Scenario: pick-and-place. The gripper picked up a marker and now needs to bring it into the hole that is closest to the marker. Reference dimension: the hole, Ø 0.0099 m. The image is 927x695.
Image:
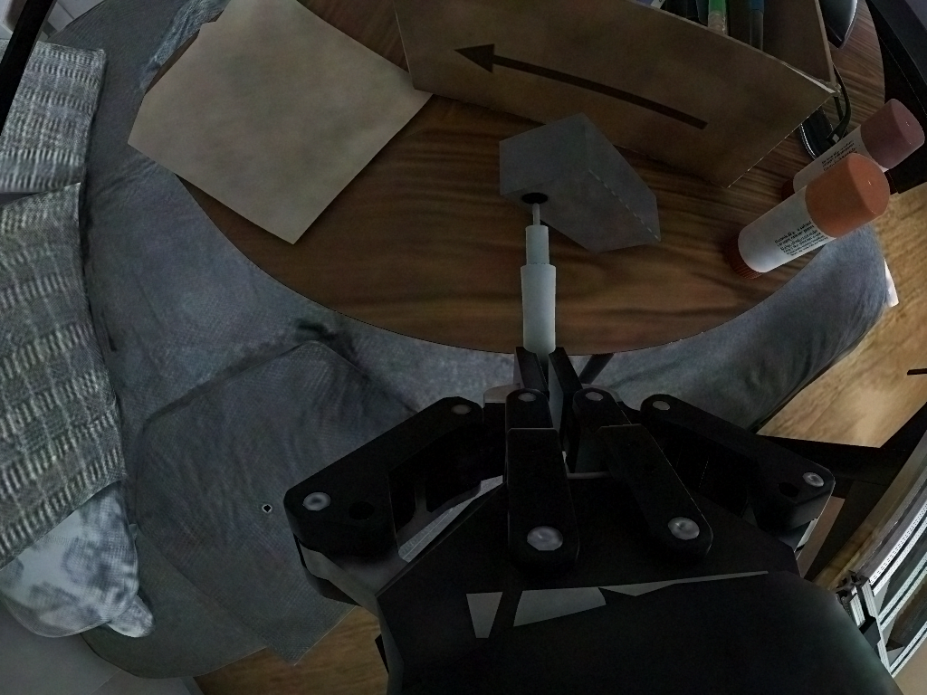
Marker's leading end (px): (535, 203)
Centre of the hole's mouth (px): (534, 198)
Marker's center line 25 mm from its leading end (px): (537, 267)
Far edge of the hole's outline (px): (534, 204)
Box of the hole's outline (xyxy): [521, 192, 547, 204]
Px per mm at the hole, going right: 2.7
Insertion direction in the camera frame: [0.02, -0.99, 0.13]
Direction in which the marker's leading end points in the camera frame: [0.00, -1.00, 0.05]
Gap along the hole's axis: 1.0 mm
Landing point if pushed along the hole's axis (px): (535, 200)
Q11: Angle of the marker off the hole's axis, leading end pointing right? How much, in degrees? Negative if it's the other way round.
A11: 0
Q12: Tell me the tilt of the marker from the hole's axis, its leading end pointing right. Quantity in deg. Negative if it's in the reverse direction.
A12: 0
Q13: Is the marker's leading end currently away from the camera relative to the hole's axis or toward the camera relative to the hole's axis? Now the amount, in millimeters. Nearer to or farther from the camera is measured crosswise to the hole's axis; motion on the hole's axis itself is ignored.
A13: 1.8 mm away
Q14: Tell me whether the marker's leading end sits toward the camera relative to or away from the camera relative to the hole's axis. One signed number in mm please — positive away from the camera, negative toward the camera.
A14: 1.8
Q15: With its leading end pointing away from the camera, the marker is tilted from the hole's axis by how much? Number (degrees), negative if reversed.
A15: -5
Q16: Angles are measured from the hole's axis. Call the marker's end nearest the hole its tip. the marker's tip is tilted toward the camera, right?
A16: yes
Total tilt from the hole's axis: 5°
